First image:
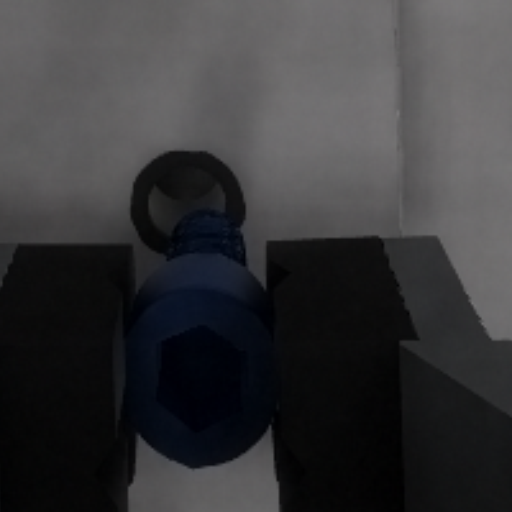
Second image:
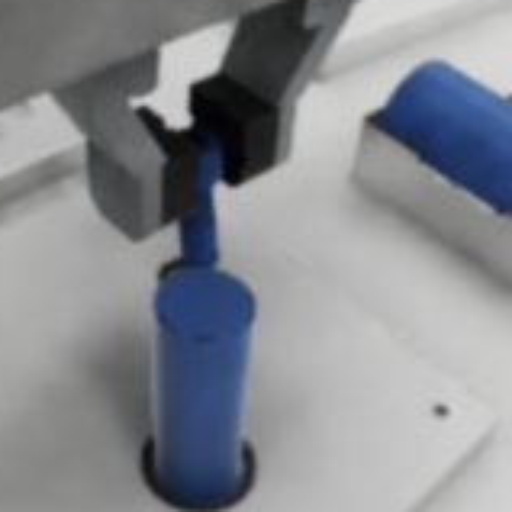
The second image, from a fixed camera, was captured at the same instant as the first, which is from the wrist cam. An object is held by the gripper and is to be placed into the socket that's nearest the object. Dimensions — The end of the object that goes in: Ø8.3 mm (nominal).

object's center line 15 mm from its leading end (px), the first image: (203, 303)
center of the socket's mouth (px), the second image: (187, 277)
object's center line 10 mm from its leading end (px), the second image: (196, 221)
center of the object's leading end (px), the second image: (200, 259)
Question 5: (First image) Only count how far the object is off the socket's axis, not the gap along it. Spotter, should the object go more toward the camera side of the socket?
Yes
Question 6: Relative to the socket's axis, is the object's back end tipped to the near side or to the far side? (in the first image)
near side
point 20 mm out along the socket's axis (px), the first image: (191, 314)
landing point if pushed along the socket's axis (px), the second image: (199, 278)
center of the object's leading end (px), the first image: (206, 247)
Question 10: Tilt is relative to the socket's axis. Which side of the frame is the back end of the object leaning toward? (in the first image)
Left
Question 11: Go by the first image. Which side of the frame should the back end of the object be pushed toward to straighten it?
Right
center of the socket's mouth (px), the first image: (187, 205)
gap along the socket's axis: 5.4 mm
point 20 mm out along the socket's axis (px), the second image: (192, 205)
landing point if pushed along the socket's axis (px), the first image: (204, 222)
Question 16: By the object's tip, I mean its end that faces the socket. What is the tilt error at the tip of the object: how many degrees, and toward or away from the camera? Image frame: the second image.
5.9° toward the camera
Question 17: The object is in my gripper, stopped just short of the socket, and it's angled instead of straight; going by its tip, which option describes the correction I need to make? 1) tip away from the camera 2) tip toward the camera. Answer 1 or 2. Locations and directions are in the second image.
1
